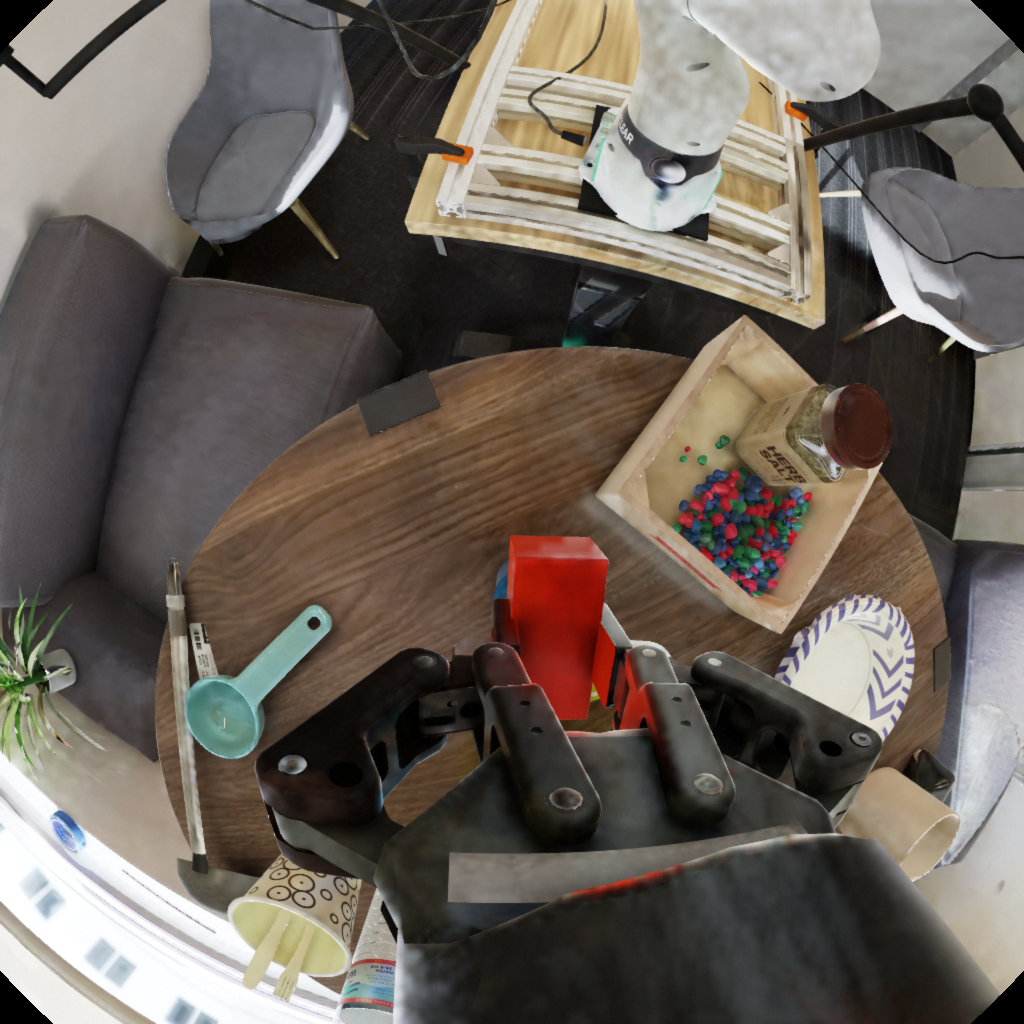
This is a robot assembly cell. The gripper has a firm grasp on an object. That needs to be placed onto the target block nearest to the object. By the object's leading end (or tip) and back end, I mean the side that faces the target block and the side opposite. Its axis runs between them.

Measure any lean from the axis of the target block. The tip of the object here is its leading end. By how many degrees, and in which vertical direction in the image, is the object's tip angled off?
9° up
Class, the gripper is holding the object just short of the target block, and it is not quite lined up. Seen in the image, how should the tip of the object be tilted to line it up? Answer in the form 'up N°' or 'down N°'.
down 9°
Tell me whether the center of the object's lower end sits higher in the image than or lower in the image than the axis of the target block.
higher
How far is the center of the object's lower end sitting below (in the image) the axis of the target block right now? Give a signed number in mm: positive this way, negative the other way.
-8.4
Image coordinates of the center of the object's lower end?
[544, 611]
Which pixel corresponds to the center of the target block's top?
[522, 598]
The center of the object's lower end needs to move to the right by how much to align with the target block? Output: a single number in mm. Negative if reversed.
-6.6
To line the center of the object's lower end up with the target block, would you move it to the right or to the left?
left
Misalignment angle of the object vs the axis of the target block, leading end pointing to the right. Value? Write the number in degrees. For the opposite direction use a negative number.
-4
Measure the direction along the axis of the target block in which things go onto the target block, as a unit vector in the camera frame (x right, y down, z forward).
[-0.01, -0.03, 1.00]
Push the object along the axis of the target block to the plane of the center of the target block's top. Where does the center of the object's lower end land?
[535, 582]
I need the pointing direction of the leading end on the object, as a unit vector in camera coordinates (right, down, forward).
[-0.07, -0.20, 0.98]
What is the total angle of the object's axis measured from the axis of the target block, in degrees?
10
